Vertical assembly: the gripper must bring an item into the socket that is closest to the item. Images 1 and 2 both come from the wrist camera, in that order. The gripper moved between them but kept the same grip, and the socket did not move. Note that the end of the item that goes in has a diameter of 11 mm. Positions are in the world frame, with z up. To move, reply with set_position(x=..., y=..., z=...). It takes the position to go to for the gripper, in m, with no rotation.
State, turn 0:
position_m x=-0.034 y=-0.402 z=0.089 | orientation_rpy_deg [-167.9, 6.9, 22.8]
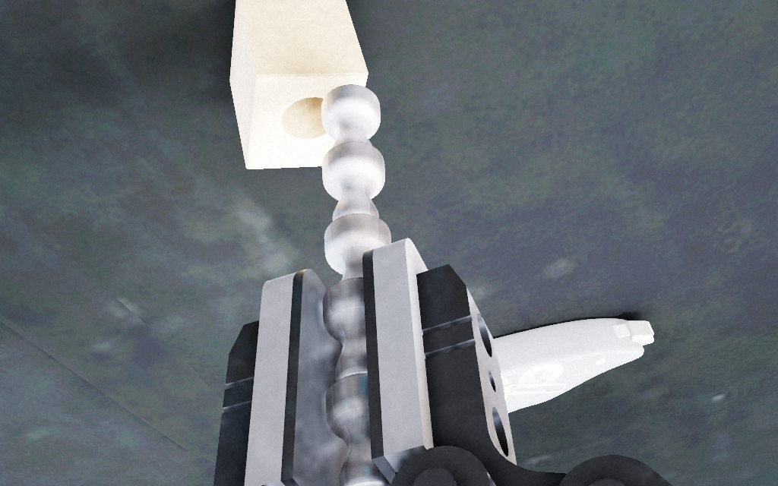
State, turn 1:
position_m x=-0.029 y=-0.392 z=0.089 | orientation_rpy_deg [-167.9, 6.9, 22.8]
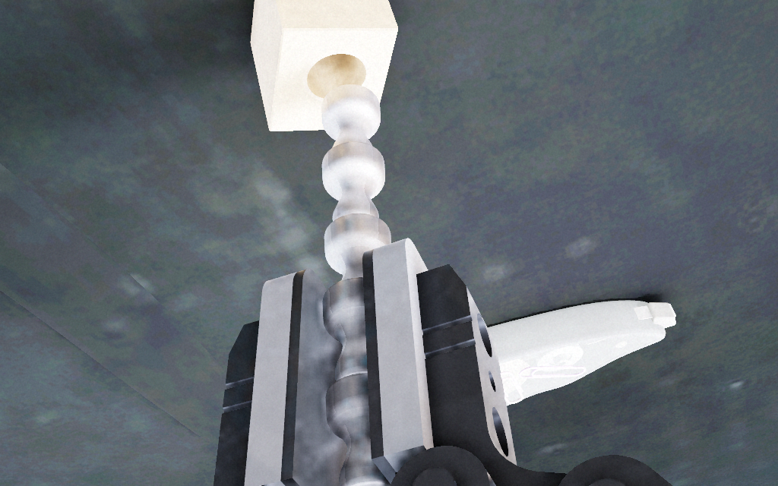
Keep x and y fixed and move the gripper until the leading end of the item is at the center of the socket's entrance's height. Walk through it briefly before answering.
Now at x=-0.029 y=-0.392 z=0.089
Move by x=0.000 y=0.000 z=-0.010
x: -0.029 + 0.000 = -0.029
y: -0.392 + 0.000 = -0.392
z: 0.089 - 0.010 = 0.079
Answer: set_position(x=-0.029, y=-0.392, z=0.079)
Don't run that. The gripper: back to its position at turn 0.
set_position(x=-0.034, y=-0.402, z=0.089)
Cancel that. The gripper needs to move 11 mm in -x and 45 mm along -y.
set_position(x=-0.040, y=-0.437, z=0.089)
